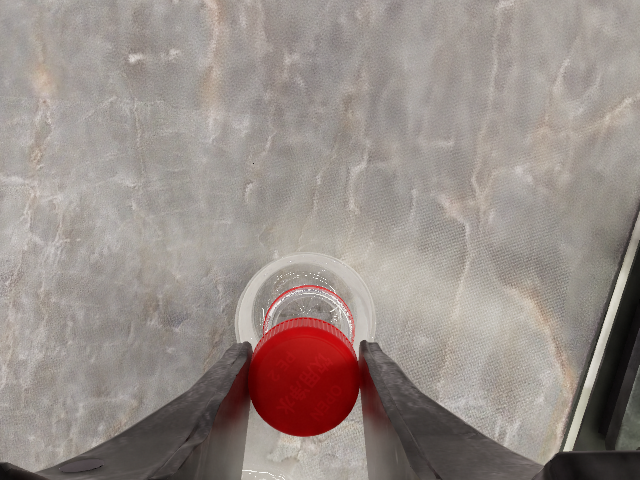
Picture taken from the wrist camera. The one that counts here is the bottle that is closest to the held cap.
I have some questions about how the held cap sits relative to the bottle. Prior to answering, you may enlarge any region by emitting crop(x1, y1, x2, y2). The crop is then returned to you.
crop(210, 240, 440, 470)
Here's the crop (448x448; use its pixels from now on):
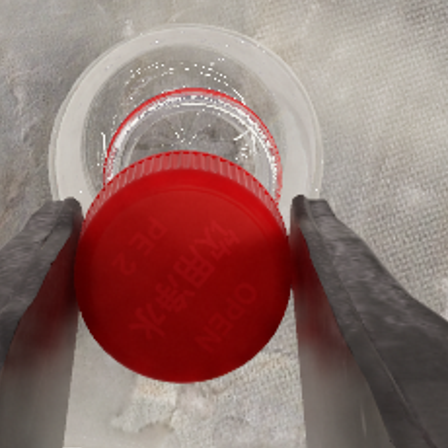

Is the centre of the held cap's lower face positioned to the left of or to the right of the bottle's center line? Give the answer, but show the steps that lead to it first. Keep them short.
Leading end at (183, 254), bottle at (194, 182)
Gap along the axis ≈ 11.2 mm
Pushed straight on, it lands at (182, 243)
Its miss has a component of 11.0 px to the left
Scale that way ≈ 6.83 px/mm
Offset = 11.0 / 6.83 = 1.6 mm
=> left

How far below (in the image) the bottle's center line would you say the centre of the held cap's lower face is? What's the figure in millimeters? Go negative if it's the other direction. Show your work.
Leading end at (183, 254), bottle at (194, 182)
Gap along the axis ≈ 11.2 mm
Pushed straight on, it lands at (182, 243)
Its miss has a component of 60.8 px toward the bottom of the picture
Scale that way ≈ 6.93 px/mm
Offset = 60.8 / 6.93 = 8.8 mm
=> +8.8

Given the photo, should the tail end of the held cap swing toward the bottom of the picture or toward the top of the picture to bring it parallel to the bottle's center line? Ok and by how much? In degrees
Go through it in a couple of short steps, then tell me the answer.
Leading end at (183, 254)
10 mm back along its center line: (183, 277)
If it were straight, that would be at (184, 265)
The difference has a component of 12.5 px toward the bottom of the picture
At about 8.08 px/mm, that's 12.5 / 8.08 = 1.5 mm
Its tail end leans asin(1.5 / 10) = 9° that way, so its leading end points toward the top of the picture
=> up, 9°
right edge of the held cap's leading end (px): (288, 254)
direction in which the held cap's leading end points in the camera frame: [-0.03, -0.06, 1.00]
